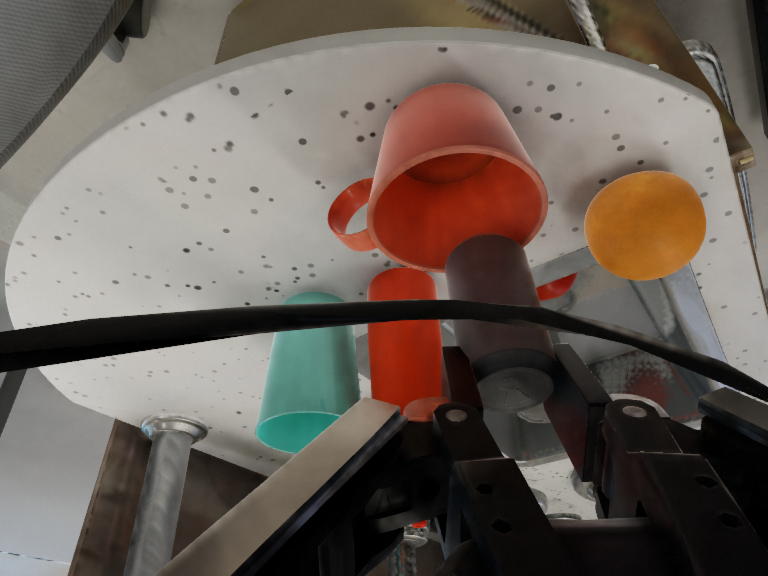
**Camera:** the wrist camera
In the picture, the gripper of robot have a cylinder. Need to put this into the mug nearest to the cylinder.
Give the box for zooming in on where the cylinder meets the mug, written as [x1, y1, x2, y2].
[330, 60, 710, 440]
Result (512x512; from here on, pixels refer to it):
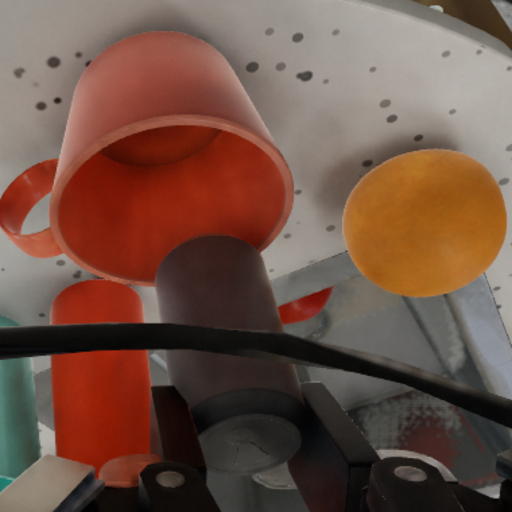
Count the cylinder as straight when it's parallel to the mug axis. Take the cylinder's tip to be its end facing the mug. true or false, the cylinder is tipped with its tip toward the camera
false
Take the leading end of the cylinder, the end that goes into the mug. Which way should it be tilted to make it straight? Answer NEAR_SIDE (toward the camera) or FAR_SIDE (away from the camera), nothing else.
NEAR_SIDE
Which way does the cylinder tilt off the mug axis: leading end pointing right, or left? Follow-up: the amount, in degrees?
left, 1°
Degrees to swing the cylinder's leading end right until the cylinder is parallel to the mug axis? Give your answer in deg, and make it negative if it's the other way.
1
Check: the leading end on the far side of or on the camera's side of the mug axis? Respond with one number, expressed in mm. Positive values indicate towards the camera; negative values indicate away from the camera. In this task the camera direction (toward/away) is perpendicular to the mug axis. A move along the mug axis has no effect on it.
-18
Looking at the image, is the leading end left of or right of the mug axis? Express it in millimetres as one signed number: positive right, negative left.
7
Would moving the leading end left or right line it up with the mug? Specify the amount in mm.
left, 7 mm
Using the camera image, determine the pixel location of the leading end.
x=207, y=267
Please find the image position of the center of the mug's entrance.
x=170, y=213
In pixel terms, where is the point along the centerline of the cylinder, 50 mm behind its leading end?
x=242, y=429
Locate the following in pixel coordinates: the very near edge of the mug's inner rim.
x=154, y=126
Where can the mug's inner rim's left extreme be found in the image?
x=60, y=232
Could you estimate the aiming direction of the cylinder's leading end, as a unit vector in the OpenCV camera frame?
[-0.02, -0.71, 0.70]
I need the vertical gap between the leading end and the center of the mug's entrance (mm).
3 mm
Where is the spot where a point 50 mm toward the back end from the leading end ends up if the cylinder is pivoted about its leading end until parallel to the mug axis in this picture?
x=238, y=445
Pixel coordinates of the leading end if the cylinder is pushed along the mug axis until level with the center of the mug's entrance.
x=205, y=257
